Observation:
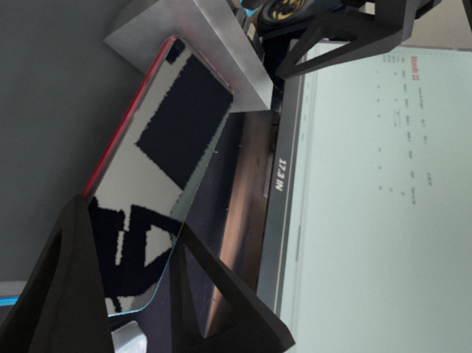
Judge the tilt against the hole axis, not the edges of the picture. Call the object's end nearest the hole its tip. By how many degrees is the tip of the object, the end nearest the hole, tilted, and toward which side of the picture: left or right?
8° to the right
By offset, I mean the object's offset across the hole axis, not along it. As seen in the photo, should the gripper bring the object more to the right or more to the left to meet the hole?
It should bring it more to the left.
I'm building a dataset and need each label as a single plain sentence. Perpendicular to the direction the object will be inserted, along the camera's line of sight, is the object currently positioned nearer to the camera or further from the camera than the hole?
It is positioned nearer to the camera.
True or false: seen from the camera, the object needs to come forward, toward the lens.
False
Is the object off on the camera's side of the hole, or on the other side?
the camera's side
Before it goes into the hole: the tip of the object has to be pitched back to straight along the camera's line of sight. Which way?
Away from the lens
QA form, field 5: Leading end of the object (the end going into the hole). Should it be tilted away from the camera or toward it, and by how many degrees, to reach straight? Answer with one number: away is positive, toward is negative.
8°
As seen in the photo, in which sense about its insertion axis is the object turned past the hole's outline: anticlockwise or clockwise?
anticlockwise
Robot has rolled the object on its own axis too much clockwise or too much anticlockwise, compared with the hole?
anticlockwise
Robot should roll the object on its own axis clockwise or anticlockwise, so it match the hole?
clockwise
